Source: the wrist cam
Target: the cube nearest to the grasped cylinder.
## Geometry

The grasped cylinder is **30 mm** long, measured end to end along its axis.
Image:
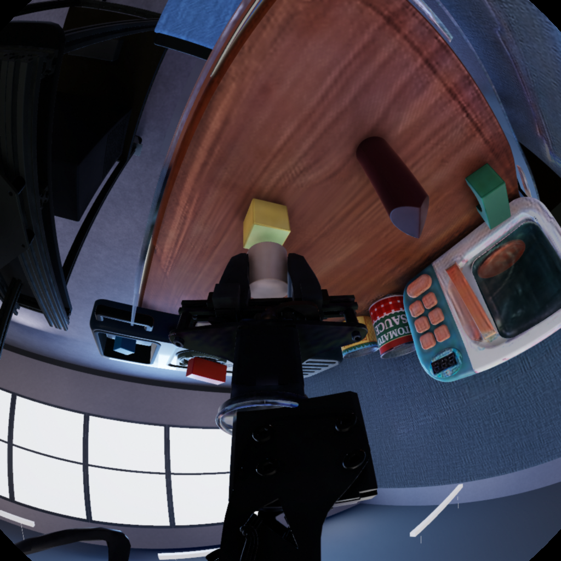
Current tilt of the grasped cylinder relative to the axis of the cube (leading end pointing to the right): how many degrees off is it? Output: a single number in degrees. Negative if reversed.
2

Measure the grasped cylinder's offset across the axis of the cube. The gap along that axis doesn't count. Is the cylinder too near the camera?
Yes

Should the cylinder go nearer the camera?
No
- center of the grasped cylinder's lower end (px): [267, 254]
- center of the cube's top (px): [266, 240]
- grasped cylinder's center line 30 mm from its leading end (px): [268, 290]
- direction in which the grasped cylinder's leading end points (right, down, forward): [-0.05, -0.85, 0.53]
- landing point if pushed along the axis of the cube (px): [265, 236]
